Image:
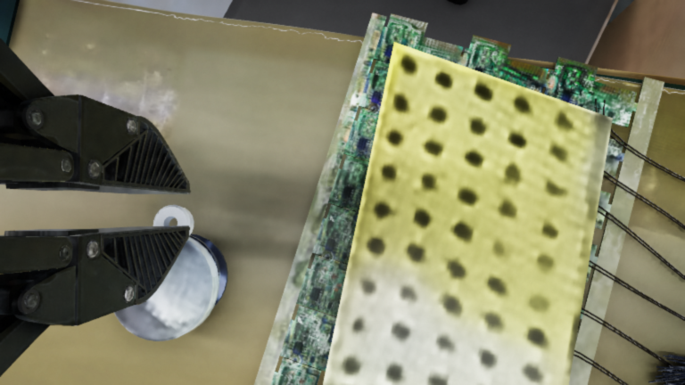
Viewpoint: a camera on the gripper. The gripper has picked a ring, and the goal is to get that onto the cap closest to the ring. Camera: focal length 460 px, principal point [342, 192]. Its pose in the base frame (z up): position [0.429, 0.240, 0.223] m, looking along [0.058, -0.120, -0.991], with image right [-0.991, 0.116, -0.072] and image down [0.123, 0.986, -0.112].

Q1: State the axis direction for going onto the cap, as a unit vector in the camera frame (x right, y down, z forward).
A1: [0.07, 0.11, 0.99]
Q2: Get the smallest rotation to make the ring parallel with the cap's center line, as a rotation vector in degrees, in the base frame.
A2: [-3, 0, 0]
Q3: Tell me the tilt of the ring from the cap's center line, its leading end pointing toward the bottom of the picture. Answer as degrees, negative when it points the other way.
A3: +3
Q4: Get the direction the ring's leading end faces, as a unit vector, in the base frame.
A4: [0.00, 0.06, -1.00]
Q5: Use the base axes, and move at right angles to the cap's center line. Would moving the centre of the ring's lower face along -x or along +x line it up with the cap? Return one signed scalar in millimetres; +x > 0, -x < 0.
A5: +11.4
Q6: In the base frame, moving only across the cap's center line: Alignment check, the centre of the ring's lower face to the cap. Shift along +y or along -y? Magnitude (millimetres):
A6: +y, 25.3 mm
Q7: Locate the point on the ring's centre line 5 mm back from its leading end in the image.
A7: [170, 223]
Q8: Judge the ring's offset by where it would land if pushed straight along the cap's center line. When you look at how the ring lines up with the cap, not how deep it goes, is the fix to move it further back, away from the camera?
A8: Yes
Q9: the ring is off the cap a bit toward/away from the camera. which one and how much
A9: toward, 9.8 mm
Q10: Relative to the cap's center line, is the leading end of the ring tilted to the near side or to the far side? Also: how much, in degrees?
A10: 0°
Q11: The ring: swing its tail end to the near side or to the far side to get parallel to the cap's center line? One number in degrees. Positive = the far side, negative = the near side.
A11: 0
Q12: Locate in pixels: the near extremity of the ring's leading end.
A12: [194, 223]
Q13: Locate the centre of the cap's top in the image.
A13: [159, 286]
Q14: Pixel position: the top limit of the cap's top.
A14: [158, 232]
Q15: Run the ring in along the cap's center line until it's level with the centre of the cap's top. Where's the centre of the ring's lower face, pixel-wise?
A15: [180, 225]
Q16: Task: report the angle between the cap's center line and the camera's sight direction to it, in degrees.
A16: 26°
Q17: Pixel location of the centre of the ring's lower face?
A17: [175, 224]
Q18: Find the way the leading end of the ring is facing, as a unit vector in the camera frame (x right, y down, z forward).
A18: [0.08, 0.17, 0.98]
